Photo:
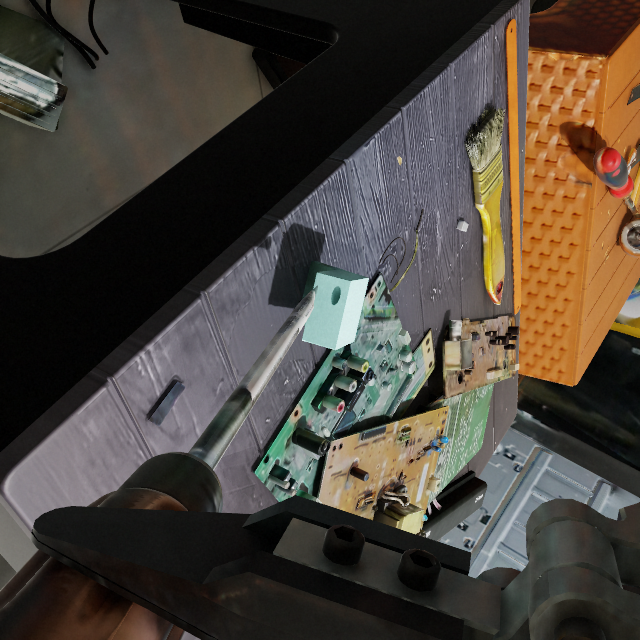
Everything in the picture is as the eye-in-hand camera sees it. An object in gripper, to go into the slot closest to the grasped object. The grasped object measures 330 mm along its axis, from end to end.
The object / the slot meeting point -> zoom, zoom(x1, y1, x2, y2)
zoom(260, 230, 360, 330)
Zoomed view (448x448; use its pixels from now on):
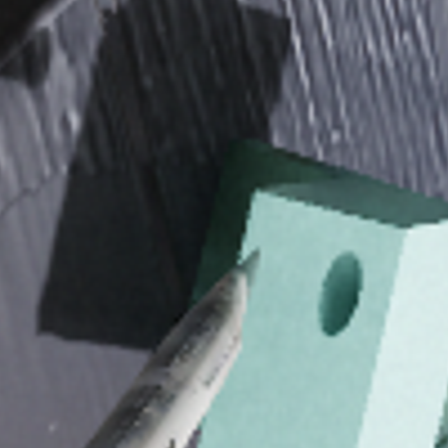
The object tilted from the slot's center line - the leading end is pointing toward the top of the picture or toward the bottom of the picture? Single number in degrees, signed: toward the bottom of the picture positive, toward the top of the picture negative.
-10
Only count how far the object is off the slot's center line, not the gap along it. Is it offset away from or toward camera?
Away
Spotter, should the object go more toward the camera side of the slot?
Yes
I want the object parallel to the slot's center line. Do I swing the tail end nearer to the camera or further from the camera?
further
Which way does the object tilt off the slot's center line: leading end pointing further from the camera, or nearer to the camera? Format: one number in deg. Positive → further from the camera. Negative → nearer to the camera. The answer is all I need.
+9
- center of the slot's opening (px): (339, 294)
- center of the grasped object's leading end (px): (253, 273)
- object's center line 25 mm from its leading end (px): (221, 321)
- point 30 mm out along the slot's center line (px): (253, 314)
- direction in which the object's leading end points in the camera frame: [0.13, -0.23, 0.97]
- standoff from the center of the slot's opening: 10.6 mm
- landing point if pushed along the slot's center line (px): (283, 267)
